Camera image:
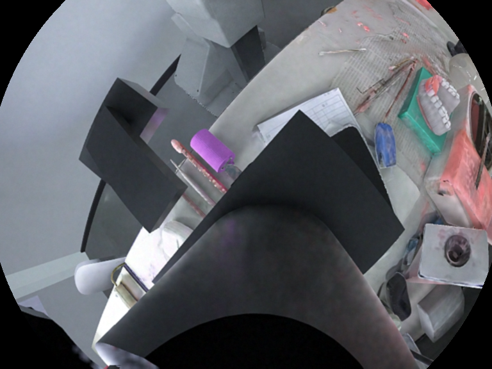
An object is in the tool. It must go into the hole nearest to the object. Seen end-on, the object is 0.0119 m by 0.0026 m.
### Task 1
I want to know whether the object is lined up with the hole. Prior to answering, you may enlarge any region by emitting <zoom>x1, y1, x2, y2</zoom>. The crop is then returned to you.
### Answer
<zoom>180, 110, 280, 210</zoom>
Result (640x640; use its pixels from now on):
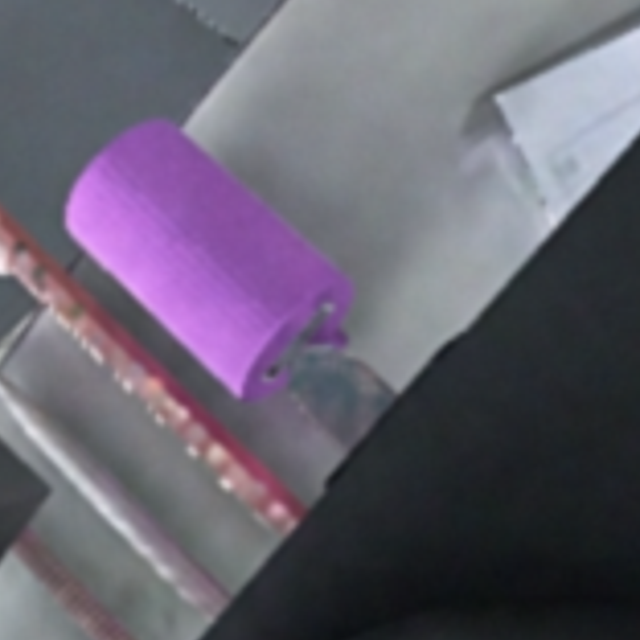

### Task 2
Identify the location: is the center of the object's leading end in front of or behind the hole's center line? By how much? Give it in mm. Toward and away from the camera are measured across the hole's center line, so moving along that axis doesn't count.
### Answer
Can't tell exactly from this view: probably between 12.0 mm in front and 2.0 mm in front. A closer look or another angle would help.

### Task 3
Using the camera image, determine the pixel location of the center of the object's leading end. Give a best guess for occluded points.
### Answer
(296, 354)

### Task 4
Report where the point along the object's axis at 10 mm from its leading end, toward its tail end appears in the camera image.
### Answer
(343, 398)

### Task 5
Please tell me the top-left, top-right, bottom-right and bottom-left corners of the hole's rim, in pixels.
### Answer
(323, 305), (333, 308), (275, 378), (263, 377)

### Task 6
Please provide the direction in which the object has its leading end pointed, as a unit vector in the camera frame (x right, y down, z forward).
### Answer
[-0.72, -0.68, 0.14]

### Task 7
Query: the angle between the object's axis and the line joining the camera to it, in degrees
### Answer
73

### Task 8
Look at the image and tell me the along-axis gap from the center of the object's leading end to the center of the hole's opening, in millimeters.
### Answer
2.5

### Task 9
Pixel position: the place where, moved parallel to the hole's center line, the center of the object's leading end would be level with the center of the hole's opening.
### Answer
(284, 343)
